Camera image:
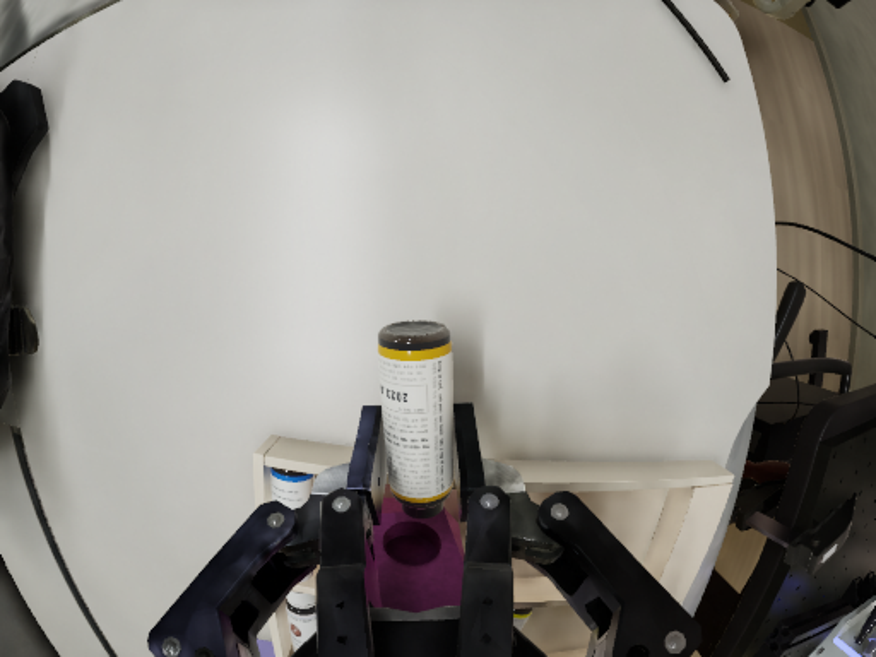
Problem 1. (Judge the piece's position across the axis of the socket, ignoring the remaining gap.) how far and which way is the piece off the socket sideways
2.2 mm right
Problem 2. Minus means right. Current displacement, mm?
-2.2 mm
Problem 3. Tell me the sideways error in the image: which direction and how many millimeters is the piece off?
Right, 2.2 mm
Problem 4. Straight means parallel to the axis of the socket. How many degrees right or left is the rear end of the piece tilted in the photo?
8° left.
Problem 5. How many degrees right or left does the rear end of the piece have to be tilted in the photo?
8° right.
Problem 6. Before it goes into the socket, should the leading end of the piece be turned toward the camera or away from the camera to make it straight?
away
